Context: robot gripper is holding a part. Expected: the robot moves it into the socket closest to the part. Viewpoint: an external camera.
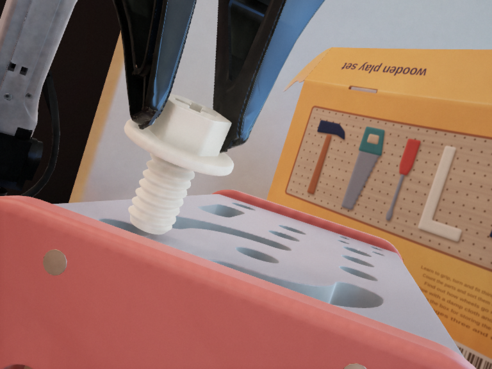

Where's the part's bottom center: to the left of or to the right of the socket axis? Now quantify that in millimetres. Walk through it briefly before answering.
Bottom at (149, 224), socket at (124, 227)
Gap along the axis ≈ 2.6 mm
Pushed straight in, it lands at (146, 233)
Its miss has a component of 22.7 px to the right
Scale that way ≈ 3.39 px/mm
Offset = 22.7 / 3.39 = 6.7 mm
Final answer: 6.7 mm right
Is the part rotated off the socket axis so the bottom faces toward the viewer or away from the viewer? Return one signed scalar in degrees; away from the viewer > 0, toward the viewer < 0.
11
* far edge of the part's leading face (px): (151, 217)
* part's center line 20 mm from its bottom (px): (173, 165)
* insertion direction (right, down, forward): [-0.31, 0.95, 0.06]
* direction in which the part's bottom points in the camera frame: [-0.40, 0.89, 0.24]
